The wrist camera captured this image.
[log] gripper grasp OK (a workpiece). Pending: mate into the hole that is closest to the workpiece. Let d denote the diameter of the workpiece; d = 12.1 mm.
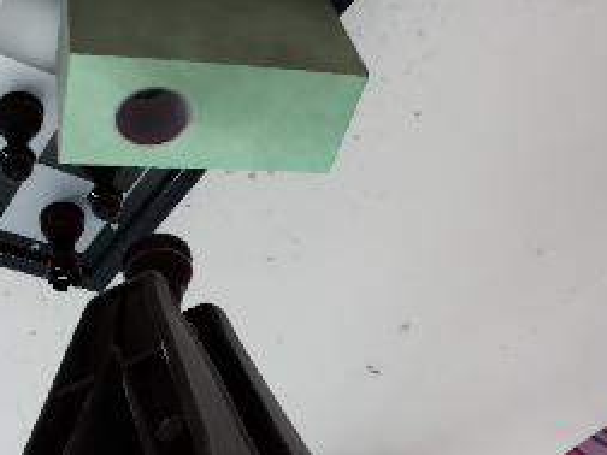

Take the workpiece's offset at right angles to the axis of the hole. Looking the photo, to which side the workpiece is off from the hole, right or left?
Left
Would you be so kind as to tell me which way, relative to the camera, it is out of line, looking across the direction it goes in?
Away from the camera
